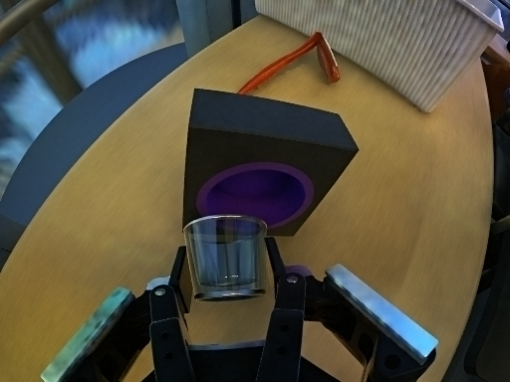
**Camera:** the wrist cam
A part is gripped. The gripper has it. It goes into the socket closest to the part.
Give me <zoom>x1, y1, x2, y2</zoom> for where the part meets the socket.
<zoom>70, 70, 340, 340</zoom>
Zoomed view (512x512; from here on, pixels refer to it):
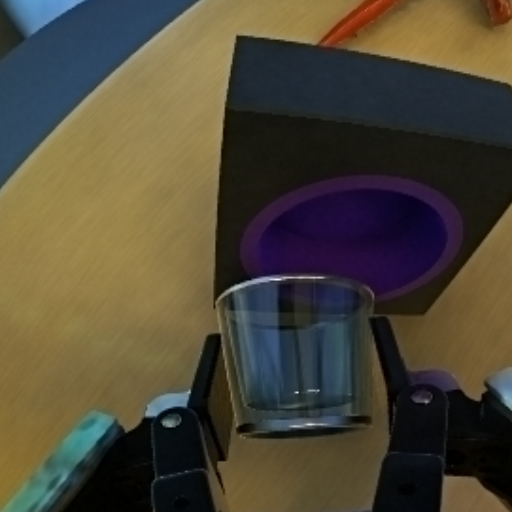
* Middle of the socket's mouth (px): (353, 253)
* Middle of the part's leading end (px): (295, 304)
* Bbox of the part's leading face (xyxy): [215, 272, 373, 328]
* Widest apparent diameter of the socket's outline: 191 px
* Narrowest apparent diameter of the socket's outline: 109 px
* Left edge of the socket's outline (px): (258, 262)
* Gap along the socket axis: 0.005 m
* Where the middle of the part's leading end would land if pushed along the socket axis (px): (294, 290)
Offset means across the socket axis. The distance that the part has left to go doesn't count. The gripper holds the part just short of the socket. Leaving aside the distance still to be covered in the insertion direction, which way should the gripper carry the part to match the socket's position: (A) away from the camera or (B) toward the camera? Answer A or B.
B
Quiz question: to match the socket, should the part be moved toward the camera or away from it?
Toward it
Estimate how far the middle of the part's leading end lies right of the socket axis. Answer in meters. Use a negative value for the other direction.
-0.019
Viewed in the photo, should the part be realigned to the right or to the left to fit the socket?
Right
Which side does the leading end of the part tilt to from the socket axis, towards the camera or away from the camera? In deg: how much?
8° towards
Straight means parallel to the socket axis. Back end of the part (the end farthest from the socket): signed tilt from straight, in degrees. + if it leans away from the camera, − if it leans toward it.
8°
